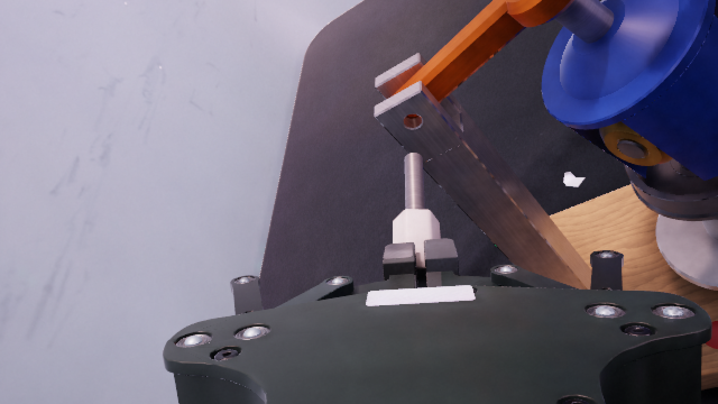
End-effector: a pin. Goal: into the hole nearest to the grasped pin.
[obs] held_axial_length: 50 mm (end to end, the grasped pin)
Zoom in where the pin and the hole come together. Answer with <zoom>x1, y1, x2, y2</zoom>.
<zoom>300, 70, 470, 240</zoom>
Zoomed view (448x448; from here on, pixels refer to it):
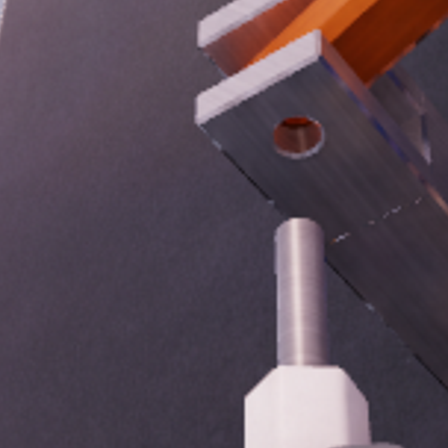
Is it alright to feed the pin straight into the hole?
Yes. It's lined up and straight, so slide it straight in.
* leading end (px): (299, 230)
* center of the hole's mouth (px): (297, 136)
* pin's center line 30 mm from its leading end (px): (305, 411)
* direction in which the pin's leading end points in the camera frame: [0.04, -0.74, 0.67]
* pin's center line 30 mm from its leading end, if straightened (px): (304, 414)
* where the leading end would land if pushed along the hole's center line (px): (296, 135)
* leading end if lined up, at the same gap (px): (300, 231)
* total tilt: 1 degree
